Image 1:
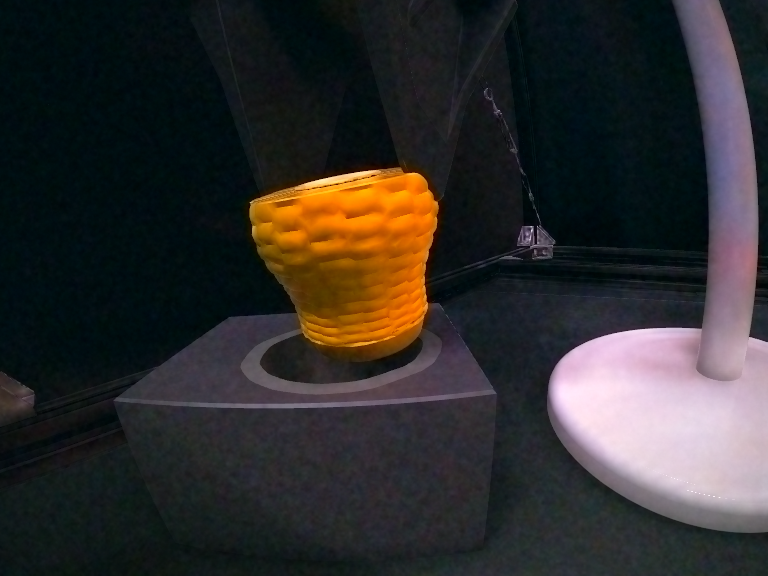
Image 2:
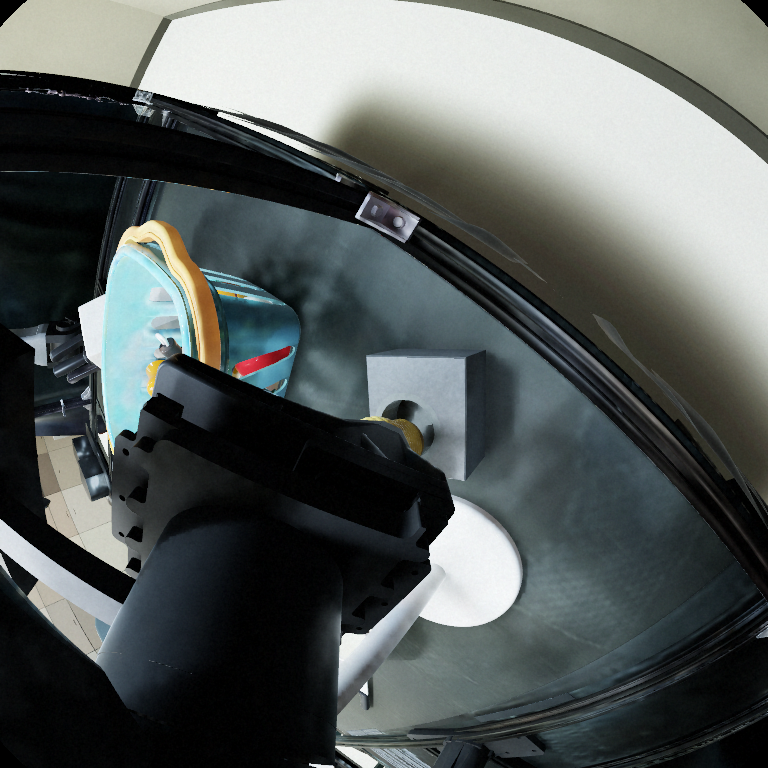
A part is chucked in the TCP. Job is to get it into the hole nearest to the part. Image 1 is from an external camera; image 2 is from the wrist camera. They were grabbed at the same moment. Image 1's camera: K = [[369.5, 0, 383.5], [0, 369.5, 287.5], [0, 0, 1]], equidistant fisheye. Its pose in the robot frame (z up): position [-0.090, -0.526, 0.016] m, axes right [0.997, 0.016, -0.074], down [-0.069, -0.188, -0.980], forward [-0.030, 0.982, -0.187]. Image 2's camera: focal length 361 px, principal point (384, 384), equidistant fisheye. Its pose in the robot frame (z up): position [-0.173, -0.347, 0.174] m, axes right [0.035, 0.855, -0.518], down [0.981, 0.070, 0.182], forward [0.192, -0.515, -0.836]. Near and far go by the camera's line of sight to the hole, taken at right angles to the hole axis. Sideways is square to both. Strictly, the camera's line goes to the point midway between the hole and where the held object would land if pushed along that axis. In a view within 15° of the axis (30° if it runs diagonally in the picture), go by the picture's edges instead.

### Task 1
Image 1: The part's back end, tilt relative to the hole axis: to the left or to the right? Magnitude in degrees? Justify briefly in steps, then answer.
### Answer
Leading end at (368, 333)
30 mm back along its center line: (342, 205)
If it were straight, that would be at (357, 202)
The difference has a component of 15.8 px to the left
At about 4.68 px/mm, that's 15.8 / 4.68 = 3.4 mm
Its back end leans asin(3.4 / 30) = 7° that way, so its leading end points to the right
=> Left, 7°
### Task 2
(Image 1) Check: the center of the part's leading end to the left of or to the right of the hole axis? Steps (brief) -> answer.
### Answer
Leading end at (368, 333), hole at (340, 348)
Gap along the axis ≈ 2.6 mm
Pushed straight in, it lands at (369, 343)
Its miss has a component of 29.0 px to the right
Scale that way ≈ 4.3 px/mm
Offset = 29.0 / 4.3 = 6.7 mm
=> Right
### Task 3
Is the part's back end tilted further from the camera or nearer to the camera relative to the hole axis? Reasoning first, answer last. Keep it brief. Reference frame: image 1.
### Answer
If it were straight, the part would be seen about 72° from end-on
It's seen about 62° from end-on
Its back end leans 72 - 62 = 10° nearer to the camera, so its leading end points further from the camera
=> Nearer
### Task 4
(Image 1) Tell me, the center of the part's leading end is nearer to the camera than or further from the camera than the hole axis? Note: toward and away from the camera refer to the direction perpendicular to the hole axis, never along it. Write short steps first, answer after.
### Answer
Image 1: leading end at (368, 333), hole at (340, 348)
Image 2: leading end at (407, 441), hole at (406, 429)
Let g be the gap along the axis, d the offset away from image 1's camera, and s the offset to the right in image 1
s ≈ 6.7 mm
In image 1 it looks 2.8 mm out along the axis: 0.94 g + 0.33 d - 0.01 s = 2.8
In image 2 it looks 2.9 mm out along the axis: 0.55 g - 0.74 d + 0.39 s = 2.9
Solving: g = 2.5 mm, d = 1.5 mm
=> Further
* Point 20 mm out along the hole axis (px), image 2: (389, 439)
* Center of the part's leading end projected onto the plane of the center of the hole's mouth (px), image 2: (409, 439)
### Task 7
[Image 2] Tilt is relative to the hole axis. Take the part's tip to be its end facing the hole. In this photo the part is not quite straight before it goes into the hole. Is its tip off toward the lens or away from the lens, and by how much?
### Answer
Toward the lens, 6°
